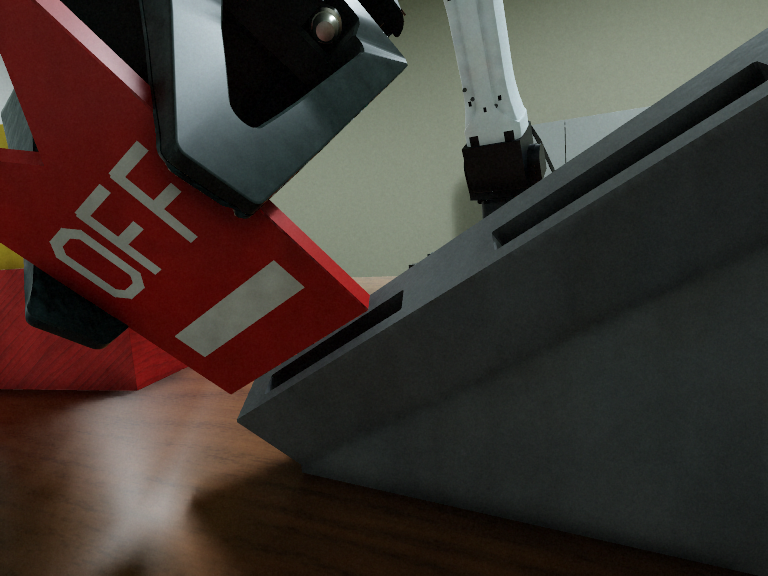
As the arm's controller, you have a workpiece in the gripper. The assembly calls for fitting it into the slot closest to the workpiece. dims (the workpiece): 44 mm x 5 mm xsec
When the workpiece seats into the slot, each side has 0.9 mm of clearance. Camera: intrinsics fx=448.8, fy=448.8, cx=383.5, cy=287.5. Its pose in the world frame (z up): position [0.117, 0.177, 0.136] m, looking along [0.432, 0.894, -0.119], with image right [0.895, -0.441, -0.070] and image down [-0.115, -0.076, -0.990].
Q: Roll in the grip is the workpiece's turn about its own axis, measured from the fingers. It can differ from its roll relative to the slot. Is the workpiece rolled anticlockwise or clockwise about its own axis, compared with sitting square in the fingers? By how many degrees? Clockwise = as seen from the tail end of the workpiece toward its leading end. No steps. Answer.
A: Anticlockwise, 1 degree
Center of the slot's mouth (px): (328, 346)
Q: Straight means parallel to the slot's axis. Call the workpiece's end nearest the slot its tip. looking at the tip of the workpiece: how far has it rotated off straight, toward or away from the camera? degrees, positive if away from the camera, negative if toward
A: +4°
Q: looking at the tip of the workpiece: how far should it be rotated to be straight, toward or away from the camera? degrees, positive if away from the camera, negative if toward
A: -4°
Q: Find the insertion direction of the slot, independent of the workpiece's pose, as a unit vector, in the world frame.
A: [0.69, 0.00, -0.73]
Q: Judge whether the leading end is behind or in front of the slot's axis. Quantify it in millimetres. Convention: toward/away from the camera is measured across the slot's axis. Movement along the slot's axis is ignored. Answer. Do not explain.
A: In front, 1.6 mm
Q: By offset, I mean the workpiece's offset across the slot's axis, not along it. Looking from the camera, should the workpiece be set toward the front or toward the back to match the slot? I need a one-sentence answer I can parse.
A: It should be set toward the back.
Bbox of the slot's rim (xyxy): [263, 289, 403, 395]
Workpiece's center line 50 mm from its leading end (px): (87, 186)
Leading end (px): (295, 348)
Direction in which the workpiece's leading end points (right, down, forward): [0.64, 0.63, 0.45]
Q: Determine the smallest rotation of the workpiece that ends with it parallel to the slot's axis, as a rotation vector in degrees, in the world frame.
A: [-3, 0, -3]
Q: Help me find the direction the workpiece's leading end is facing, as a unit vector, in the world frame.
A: [0.69, 0.07, -0.72]
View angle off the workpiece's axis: 67 degrees
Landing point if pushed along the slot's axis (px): (316, 365)
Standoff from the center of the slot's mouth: 6.4 mm
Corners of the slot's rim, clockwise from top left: (272, 374), (403, 289), (401, 309), (263, 395)
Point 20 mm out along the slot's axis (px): (263, 291)
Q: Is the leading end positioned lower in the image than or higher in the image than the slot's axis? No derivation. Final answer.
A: Lower
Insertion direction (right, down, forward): [0.67, 0.64, 0.38]
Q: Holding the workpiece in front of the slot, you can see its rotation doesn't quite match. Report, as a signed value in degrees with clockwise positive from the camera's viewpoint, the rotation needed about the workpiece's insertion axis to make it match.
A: +2 degrees
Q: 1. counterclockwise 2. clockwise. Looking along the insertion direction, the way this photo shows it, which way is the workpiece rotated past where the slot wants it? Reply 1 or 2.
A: 1
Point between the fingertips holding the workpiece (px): (126, 263)
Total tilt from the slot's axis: 4 degrees
